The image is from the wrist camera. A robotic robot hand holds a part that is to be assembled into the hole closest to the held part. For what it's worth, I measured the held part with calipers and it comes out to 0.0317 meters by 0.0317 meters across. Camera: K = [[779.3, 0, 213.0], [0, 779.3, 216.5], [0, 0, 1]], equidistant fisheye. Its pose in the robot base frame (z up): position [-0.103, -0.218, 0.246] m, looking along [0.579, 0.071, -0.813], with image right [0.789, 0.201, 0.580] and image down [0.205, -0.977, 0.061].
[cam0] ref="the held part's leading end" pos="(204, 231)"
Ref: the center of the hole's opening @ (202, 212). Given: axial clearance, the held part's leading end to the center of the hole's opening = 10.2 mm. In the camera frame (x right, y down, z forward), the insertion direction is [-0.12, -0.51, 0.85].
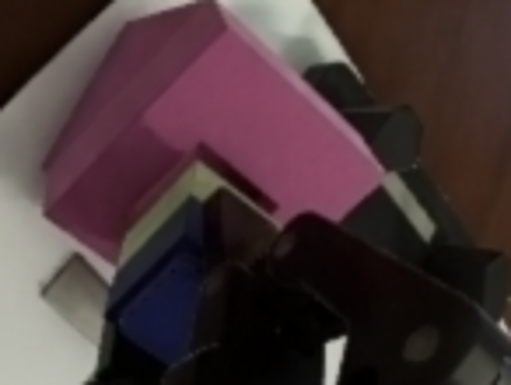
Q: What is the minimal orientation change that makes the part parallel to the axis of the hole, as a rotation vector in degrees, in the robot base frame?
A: [-4, 9, 5]
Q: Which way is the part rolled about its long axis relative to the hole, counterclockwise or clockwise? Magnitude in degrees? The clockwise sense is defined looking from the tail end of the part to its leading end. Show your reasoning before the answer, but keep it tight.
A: Across its leading end, its midline runs from (160, 197) to (247, 263)
Matched to the hole, that would run from (163, 195) to (244, 266)
So it's rolled about 4° counterclockwise
Answer: counterclockwise, 4°
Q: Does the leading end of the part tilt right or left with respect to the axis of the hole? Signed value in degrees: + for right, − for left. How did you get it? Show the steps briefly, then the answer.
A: Leading end at (204, 231)
30 mm back along its center line: (196, 293)
If it were straight, that would be at (218, 295)
The difference has a component of 21.2 px left
At about 4.06 px/mm, that's 21.2 / 4.06 = 5.2 mm
Its tail end leans asin(5.2 / 30) = 10° that way, so its leading end points right
Answer: +10
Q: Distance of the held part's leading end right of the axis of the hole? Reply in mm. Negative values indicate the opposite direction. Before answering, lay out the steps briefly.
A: Leading end at (204, 231), hole at (202, 212)
Gap along the axis ≈ 10.2 mm
Pushed straight in, it lands at (200, 213)
Its miss has a component of 1.7 px left
Scale that way ≈ 3.45 px/mm
Offset = 1.7 / 3.45 = 0.5 mm
Answer: -0.5
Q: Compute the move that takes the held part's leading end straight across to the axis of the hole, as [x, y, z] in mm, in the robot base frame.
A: [0.3, 0.3, 0.3]
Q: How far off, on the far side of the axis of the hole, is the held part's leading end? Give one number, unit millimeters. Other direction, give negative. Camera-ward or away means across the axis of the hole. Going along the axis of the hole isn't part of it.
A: +0.2
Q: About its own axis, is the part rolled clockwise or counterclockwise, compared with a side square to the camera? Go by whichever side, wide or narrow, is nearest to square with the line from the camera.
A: clockwise
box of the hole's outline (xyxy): [122, 139, 280, 277]
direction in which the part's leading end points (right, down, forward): [0.06, -0.49, 0.87]
